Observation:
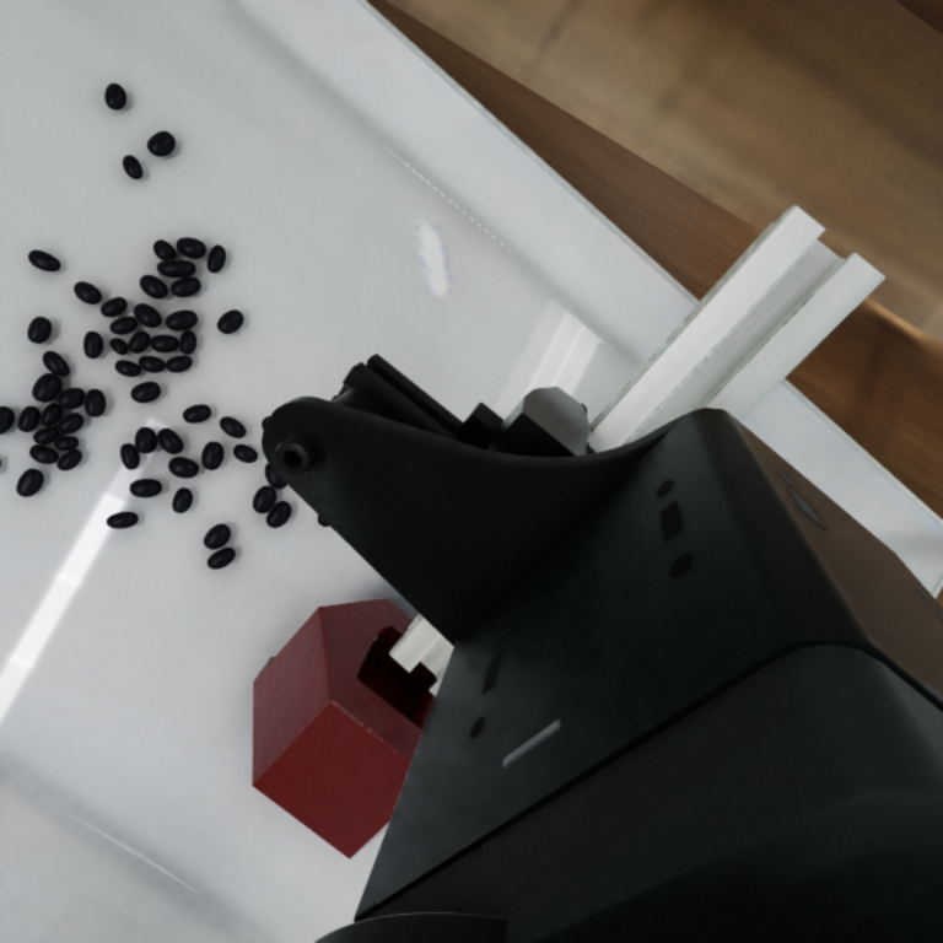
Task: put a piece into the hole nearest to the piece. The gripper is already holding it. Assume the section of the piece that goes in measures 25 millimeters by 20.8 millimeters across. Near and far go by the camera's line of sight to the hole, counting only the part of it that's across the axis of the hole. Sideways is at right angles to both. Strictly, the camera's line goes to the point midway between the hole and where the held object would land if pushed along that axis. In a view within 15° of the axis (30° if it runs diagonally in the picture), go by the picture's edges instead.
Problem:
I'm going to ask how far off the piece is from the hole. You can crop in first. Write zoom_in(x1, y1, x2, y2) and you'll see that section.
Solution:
zoom_in(300, 580, 510, 790)
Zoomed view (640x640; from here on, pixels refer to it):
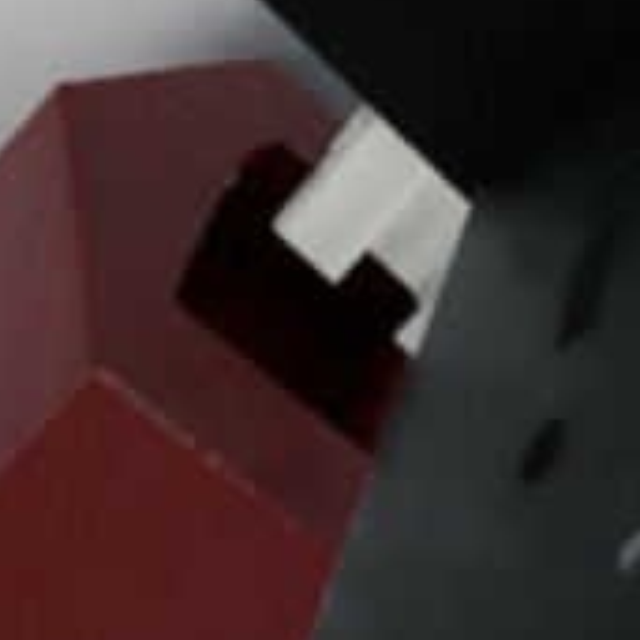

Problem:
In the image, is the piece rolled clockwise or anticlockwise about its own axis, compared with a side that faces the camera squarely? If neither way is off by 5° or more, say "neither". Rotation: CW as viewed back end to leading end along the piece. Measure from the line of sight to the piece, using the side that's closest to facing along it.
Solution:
Anticlockwise

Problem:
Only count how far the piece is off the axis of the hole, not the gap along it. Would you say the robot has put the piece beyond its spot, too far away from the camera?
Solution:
No

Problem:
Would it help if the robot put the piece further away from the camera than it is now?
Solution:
Yes

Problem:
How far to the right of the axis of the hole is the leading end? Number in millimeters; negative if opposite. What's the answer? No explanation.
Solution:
2.5

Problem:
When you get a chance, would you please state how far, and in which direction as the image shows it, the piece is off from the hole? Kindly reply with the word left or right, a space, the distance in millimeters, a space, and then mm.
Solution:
right 2.5 mm

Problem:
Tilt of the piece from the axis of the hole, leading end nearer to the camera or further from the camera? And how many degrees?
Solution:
5° further

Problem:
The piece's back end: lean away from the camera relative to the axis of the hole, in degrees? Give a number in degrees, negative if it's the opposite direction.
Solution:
-5

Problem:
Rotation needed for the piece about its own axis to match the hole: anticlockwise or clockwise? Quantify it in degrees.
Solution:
8° anticlockwise
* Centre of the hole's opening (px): (324, 287)
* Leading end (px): (412, 239)
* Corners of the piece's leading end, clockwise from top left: (370, 93), (539, 245), (462, 413), (263, 232)
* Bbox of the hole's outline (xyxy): [171, 122, 449, 483]
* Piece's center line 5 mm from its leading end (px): (447, 202)
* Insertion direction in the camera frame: [-0.65, 0.73, 0.23]
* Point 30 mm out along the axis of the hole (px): (545, 58)
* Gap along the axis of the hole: 10.7 mm
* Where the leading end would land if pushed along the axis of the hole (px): (334, 319)
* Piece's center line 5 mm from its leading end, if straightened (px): (449, 201)
